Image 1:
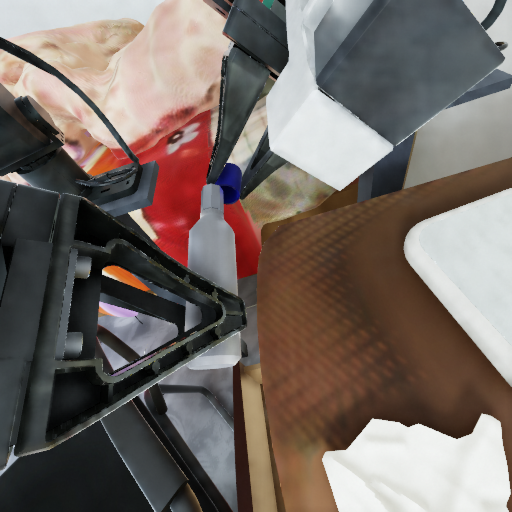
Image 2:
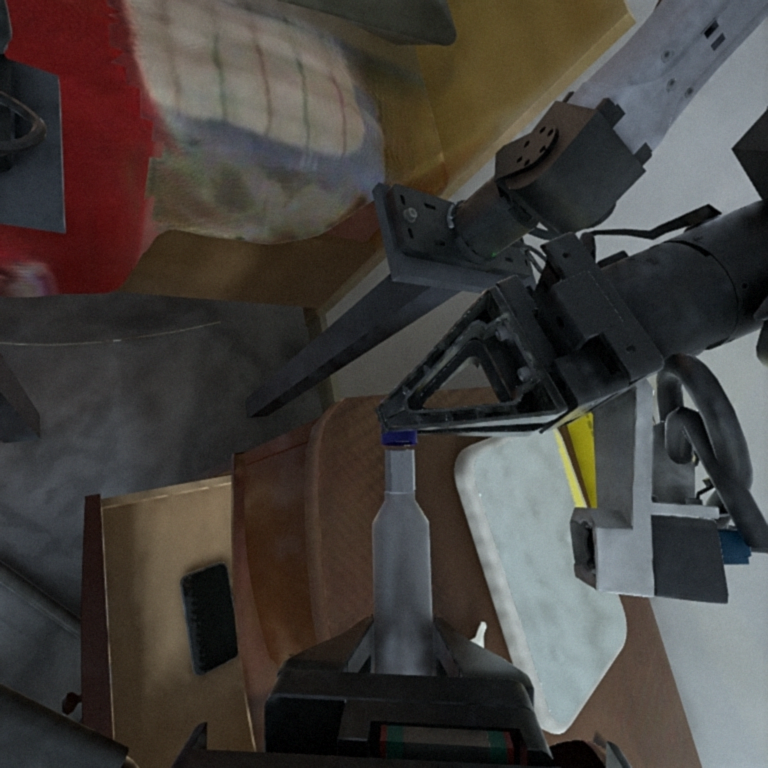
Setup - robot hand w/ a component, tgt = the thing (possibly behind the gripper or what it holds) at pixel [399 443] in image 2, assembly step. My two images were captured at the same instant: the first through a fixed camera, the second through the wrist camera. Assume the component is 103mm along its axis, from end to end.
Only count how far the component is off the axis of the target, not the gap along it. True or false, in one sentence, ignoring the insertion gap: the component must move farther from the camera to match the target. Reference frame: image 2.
True, it must move farther from the camera.
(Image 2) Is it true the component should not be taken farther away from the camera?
No
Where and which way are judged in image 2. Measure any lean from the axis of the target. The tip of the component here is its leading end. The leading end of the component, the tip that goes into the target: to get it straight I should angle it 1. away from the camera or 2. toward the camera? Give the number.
1
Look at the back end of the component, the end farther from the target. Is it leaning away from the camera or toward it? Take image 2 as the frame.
Away
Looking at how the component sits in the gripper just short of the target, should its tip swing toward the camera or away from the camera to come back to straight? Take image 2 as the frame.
Its tip should swing 9° away from the camera.
